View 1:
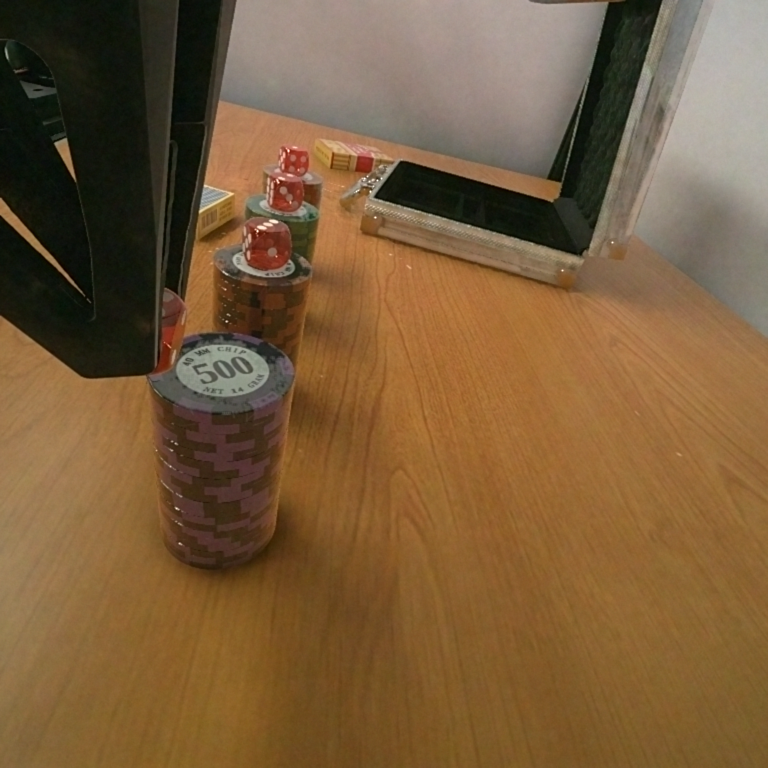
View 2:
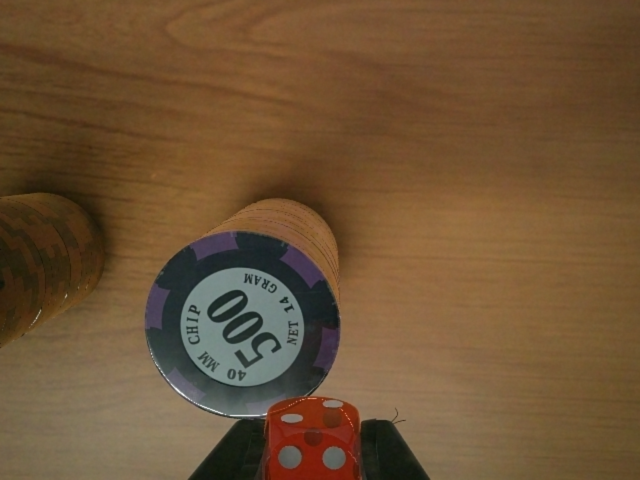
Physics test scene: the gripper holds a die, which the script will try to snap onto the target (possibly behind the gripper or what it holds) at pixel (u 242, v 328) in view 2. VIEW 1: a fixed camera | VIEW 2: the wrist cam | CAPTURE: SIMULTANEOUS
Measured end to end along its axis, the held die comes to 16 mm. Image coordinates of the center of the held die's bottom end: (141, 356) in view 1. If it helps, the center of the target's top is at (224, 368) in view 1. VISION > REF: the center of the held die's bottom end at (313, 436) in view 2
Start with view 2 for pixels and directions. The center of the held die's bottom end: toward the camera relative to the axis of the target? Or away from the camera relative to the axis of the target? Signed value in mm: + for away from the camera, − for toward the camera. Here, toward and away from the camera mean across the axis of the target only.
13.2
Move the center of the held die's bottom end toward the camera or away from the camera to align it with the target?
toward
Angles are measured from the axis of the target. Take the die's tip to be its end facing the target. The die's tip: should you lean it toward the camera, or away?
toward
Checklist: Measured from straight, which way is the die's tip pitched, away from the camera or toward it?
The tip is pitched 6° away from the camera.
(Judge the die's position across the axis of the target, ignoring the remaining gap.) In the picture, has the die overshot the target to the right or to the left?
It has overshot to the right.
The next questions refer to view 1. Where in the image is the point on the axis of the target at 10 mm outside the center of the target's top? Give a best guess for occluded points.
(225, 339)
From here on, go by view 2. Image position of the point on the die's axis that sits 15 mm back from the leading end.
(311, 476)
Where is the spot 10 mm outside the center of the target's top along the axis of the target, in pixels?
(233, 345)
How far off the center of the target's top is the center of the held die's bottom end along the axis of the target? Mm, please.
11.7 mm
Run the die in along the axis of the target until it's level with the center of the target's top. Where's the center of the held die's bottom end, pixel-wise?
(315, 407)
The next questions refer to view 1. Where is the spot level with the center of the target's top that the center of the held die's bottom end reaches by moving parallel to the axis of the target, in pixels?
(144, 393)
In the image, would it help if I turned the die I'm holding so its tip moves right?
Yes
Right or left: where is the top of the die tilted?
right
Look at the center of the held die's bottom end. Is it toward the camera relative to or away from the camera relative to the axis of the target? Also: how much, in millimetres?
toward, 10.4 mm
